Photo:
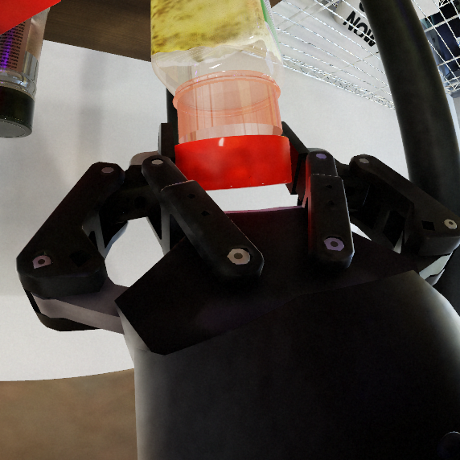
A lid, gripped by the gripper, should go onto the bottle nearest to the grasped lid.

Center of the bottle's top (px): [227, 101]
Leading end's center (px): [229, 145]
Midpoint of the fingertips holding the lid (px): [222, 137]
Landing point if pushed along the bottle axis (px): [225, 103]
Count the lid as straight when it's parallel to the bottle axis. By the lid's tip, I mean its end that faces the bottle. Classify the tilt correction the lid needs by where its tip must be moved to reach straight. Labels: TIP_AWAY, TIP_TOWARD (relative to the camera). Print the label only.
TIP_AWAY
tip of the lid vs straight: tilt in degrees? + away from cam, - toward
-5°
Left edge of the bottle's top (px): [173, 107]
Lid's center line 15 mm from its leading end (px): [232, 177]
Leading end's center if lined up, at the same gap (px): [231, 144]
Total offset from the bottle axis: 2.3 mm
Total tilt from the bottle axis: 5 deg
